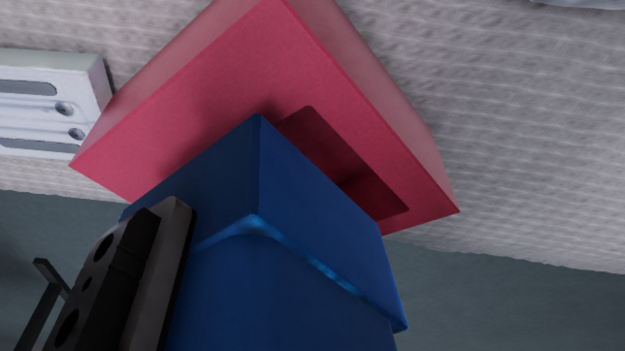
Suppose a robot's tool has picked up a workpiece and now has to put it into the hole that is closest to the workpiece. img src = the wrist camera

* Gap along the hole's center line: 18.2 mm
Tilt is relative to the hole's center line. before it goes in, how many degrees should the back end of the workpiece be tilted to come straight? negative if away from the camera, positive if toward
-6°
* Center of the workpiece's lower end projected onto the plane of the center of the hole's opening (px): [255, 178]
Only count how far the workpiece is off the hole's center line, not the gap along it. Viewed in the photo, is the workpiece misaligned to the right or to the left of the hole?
Left
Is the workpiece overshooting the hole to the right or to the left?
left
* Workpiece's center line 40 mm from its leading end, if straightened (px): [233, 344]
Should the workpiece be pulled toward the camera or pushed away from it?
pushed
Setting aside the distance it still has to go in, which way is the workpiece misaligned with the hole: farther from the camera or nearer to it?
Nearer
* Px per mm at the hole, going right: 2.5
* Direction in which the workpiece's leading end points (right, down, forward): [0.03, -0.63, 0.78]
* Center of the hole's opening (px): [291, 196]
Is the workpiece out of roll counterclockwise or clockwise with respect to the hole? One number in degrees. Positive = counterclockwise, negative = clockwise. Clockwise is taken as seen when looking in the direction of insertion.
0
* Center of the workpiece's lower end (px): [250, 218]
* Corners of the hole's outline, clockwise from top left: [174, 183], [309, 103], [411, 210], [279, 253]
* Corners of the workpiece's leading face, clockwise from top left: [120, 211], [257, 111], [379, 225], [246, 286]
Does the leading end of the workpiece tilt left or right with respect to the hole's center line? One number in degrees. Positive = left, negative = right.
4
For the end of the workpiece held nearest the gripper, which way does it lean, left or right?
right
